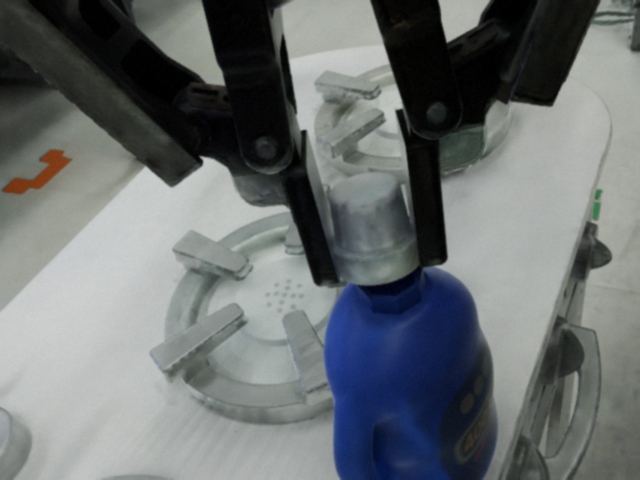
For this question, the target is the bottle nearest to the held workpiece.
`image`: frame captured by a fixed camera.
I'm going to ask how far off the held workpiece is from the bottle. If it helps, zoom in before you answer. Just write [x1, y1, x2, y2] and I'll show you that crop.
[300, 170, 480, 350]
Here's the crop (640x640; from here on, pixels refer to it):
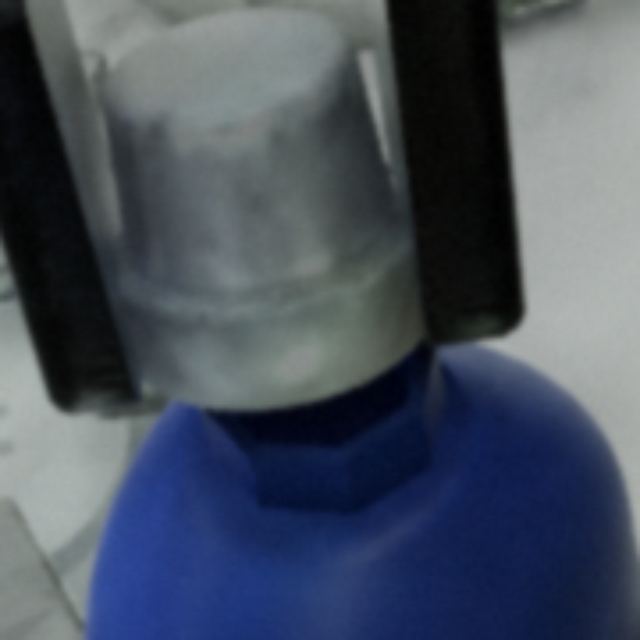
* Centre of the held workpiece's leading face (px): (281, 325)
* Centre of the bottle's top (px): (315, 368)
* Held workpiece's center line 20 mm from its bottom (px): (233, 102)
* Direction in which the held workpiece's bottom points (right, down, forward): [0.23, 0.85, 0.48]
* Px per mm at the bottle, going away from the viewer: 9.2
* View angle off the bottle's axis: 42°
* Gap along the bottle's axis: 4.9 mm
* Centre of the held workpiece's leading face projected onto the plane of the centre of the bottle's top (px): (291, 366)
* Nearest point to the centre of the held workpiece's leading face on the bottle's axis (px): (306, 327)
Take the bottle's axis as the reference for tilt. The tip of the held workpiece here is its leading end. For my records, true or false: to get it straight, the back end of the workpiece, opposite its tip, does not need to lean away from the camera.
True
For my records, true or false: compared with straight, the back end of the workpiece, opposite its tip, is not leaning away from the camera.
False
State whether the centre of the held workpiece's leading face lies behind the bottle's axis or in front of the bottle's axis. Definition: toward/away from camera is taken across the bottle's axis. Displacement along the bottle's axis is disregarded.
Behind
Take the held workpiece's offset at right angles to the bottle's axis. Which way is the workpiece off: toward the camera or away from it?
Away from the camera, 0.8 mm.
